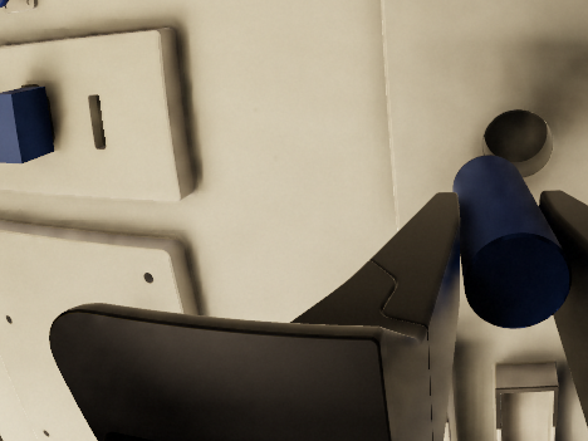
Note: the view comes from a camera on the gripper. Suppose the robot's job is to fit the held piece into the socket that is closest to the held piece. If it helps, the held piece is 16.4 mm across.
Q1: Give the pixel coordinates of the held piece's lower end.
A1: x=488, y=188

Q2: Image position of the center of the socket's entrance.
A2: x=517, y=144

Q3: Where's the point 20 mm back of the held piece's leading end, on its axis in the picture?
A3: x=497, y=218

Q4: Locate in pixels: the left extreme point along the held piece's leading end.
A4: x=452, y=192

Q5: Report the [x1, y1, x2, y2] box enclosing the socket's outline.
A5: [483, 110, 552, 177]

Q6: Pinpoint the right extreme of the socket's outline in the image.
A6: x=553, y=141

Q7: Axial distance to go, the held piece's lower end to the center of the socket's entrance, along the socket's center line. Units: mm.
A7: Hard to tell from nearly end-on: about 4 to 19 mm. A look from the side would help.

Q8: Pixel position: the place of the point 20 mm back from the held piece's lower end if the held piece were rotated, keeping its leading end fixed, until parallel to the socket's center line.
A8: x=487, y=220

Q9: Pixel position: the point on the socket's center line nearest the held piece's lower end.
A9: x=519, y=152

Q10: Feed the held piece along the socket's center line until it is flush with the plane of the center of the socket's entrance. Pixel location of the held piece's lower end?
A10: x=488, y=179

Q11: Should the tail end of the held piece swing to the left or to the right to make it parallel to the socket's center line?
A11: left

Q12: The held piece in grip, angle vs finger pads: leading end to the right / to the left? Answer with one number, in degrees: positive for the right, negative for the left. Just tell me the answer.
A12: -1

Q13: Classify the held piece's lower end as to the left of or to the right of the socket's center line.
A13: left

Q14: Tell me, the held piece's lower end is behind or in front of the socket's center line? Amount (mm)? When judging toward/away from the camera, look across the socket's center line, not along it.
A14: 8 mm behind

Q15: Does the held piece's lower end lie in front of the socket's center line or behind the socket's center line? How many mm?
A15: 8 mm behind

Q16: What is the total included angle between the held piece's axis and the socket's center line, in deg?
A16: 6
